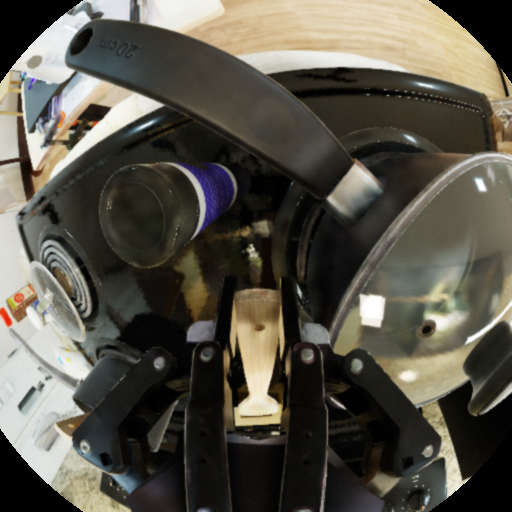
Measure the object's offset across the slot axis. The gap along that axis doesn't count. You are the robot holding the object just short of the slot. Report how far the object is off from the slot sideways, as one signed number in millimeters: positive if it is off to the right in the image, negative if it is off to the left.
+5.4 mm
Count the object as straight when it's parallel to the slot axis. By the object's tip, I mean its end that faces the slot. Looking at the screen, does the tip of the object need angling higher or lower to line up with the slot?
Higher
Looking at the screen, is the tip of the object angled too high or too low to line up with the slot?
Too low
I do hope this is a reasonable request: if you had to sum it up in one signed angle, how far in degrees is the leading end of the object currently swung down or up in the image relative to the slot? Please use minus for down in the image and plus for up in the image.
-15°
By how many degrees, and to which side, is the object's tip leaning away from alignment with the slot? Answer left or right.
12 degrees, left
